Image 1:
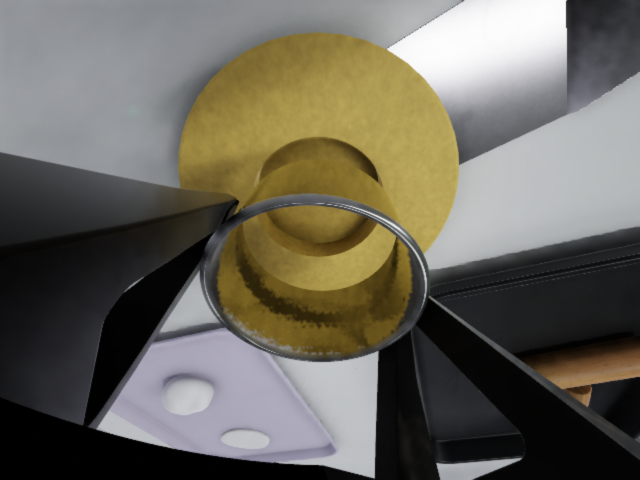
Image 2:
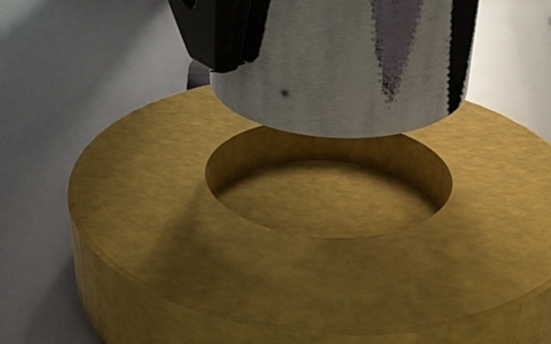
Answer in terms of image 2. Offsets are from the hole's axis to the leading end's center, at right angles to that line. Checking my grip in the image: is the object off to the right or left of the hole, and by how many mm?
Right, 1.1 mm

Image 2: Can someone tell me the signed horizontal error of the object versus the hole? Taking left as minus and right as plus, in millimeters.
+1.1 mm

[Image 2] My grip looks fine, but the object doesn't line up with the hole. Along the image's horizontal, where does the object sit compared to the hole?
To the right of it.

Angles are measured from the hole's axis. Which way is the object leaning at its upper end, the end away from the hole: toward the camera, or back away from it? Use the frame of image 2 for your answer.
Toward the camera
